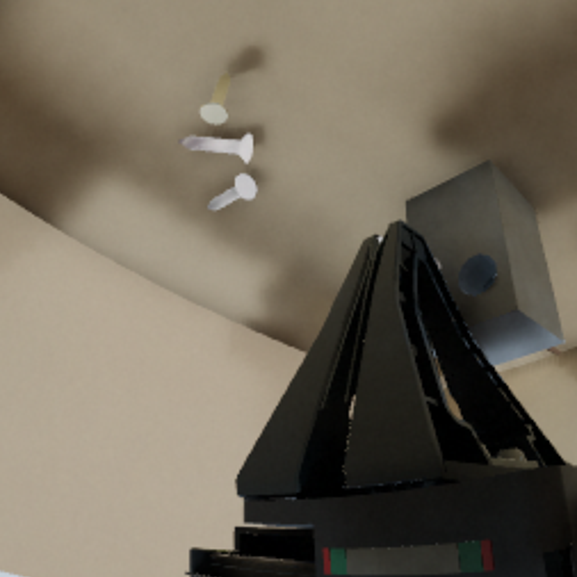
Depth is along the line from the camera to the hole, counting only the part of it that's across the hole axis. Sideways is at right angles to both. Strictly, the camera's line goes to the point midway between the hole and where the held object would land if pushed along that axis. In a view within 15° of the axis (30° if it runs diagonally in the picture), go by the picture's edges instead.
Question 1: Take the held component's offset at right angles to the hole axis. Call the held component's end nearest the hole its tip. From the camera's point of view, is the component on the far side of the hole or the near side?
The far side
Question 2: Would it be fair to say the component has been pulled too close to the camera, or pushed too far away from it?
pushed
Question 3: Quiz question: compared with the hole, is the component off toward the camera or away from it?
Away from it
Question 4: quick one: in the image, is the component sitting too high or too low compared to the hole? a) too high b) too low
b
